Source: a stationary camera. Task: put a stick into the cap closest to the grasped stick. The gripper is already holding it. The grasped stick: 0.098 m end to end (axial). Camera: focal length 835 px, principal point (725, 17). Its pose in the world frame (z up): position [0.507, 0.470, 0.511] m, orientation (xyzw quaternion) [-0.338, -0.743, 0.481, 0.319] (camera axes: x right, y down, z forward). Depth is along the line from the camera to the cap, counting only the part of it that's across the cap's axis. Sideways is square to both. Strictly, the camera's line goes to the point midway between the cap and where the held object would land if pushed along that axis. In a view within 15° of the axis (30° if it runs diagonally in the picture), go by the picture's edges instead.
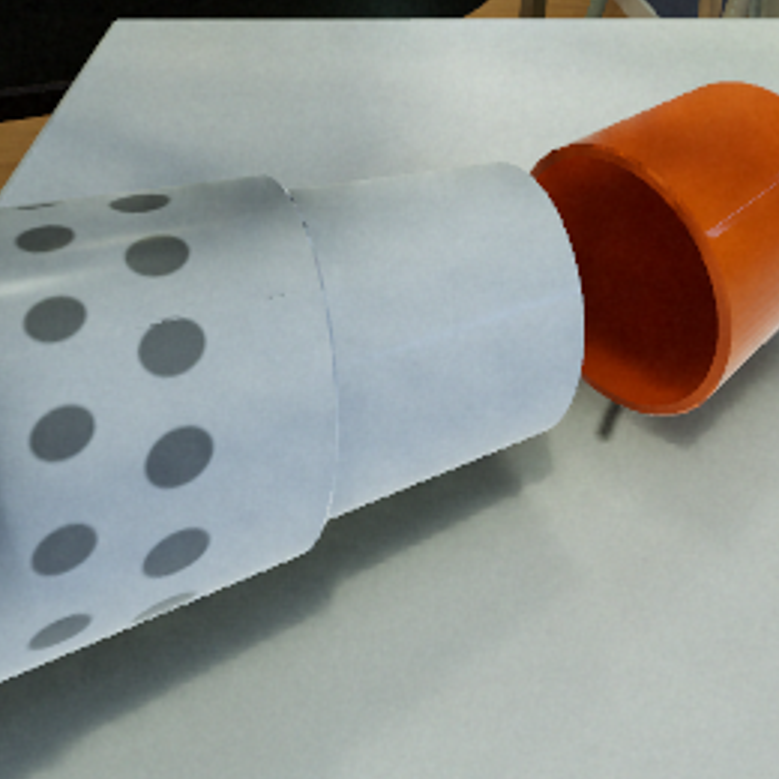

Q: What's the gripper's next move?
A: Swing the stick's rear end 15° down in the image and 3° towards the camera, pivoting on its leading end. Move the stick 4.0 mm down in the image and 3.1 mm towards the camera. Then push it straight in.

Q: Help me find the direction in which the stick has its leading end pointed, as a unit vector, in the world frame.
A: [-0.96, 0.23, -0.12]

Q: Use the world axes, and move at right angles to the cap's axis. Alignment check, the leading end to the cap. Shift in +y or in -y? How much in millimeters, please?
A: +y, 5.0 mm

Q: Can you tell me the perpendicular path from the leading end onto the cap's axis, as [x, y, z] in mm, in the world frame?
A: [0.0, 5.0, -0.2]

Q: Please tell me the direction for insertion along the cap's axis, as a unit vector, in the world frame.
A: [-1.00, 0.00, 0.00]

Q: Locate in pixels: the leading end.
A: (509, 293)

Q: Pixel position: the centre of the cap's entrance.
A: (610, 281)

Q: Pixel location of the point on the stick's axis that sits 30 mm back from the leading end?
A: (90, 404)

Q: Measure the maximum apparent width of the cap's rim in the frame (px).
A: 269 px

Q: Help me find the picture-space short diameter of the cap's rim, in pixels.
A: 170 px

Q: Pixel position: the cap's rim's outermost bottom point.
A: (679, 402)

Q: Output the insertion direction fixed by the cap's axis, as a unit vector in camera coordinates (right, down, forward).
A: [0.57, -0.20, 0.80]

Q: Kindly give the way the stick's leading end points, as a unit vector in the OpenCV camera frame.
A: [0.72, -0.01, 0.69]

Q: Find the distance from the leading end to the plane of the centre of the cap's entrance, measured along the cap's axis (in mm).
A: 7.9 mm

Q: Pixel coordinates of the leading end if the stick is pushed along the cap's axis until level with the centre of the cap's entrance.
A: (572, 256)

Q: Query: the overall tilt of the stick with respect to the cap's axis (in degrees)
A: 15°
